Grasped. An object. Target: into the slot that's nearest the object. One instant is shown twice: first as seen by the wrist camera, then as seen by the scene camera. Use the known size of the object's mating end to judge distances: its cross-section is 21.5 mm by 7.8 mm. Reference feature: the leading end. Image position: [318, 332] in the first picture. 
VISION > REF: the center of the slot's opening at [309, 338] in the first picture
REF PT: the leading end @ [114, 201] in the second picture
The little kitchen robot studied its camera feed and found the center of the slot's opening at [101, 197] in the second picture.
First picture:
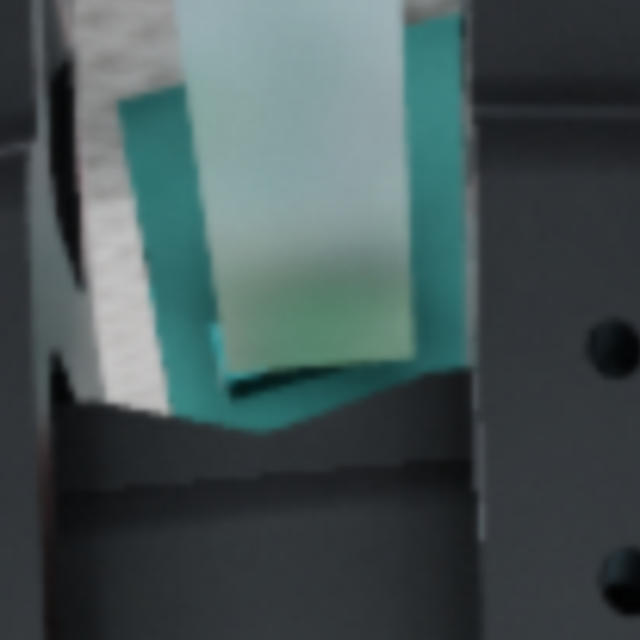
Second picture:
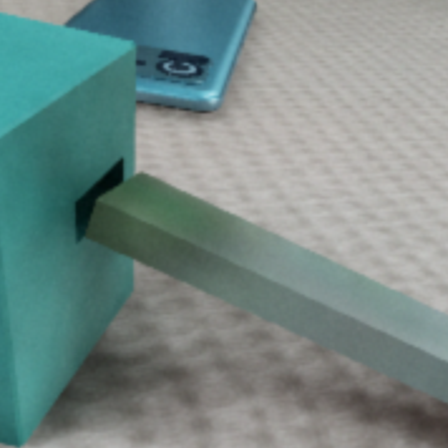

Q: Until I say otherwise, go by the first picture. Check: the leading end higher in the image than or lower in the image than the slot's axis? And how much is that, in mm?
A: 0.1 mm lower
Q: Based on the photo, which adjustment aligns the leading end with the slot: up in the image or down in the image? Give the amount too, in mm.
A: 0.1 mm up
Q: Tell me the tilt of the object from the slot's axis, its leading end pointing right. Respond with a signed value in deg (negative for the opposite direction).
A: +1
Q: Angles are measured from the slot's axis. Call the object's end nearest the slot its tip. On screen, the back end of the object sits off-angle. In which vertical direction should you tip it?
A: Down
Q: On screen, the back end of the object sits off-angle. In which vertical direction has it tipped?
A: Up
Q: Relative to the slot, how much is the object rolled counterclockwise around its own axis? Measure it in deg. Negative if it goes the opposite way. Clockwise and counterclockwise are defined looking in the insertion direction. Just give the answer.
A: -10
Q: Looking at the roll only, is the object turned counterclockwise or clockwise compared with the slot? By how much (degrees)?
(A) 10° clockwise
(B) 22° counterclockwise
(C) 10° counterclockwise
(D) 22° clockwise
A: A
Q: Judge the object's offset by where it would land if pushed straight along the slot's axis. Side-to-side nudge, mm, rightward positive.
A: -1.1 mm
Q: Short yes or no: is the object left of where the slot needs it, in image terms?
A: No
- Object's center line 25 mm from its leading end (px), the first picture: [308, 218]
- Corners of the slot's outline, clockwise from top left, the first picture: [209, 325], [392, 275], [410, 350], [224, 403]
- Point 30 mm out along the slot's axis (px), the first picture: [301, 265]
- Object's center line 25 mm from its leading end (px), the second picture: [233, 257]
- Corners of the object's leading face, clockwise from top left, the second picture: [96, 199], [140, 170], [129, 203], [84, 237]
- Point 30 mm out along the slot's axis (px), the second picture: [252, 232]
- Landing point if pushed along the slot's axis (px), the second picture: [99, 198]
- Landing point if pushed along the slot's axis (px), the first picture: [319, 339]
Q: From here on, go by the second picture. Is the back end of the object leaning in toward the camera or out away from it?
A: away
